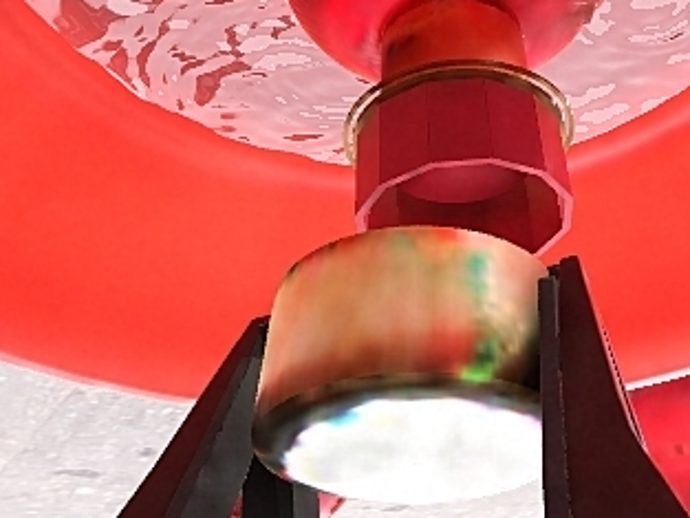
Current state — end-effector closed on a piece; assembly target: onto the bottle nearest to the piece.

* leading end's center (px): (418, 304)
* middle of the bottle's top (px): (465, 223)
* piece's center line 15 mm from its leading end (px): (418, 396)
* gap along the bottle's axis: 18.5 mm
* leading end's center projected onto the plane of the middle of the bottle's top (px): (415, 205)

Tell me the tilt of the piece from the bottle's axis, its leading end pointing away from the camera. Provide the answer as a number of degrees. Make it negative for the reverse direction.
3

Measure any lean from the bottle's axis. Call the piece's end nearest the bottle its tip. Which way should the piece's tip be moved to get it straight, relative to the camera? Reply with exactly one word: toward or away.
toward

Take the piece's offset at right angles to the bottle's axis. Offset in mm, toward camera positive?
7.1 mm

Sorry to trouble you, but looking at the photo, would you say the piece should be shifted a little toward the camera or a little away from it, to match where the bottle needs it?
away

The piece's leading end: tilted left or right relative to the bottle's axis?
right
